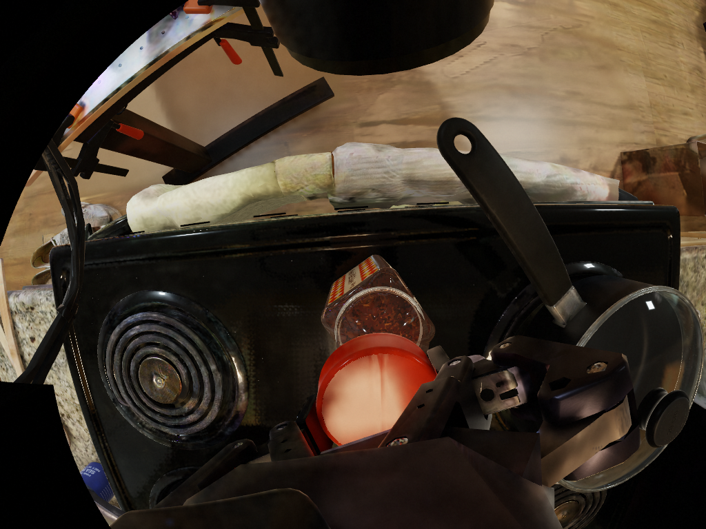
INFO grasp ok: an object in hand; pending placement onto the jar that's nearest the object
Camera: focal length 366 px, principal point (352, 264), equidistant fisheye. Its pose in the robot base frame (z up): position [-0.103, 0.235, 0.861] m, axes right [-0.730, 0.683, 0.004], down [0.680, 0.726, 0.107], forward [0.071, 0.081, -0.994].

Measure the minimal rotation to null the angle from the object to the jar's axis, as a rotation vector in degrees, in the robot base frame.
[0, 0, 0]

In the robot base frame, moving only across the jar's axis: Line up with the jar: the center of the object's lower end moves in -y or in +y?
-y

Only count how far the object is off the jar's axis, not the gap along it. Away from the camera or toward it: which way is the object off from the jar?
away

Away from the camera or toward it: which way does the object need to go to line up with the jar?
toward

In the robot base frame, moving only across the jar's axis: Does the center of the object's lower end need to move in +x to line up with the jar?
no

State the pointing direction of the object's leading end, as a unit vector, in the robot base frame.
[0.01, 0.00, -1.00]

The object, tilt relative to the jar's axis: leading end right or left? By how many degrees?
left, 0.4°

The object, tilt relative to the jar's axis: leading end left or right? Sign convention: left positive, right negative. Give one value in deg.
0.4

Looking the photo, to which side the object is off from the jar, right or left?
Left

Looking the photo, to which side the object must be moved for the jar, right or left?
Right

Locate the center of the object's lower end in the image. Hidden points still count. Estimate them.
(377, 387)

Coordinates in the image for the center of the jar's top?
(383, 342)

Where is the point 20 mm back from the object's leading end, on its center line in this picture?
(380, 406)

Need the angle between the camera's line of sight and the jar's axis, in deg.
19.1°

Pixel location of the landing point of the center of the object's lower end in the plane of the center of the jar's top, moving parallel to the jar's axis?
(374, 368)
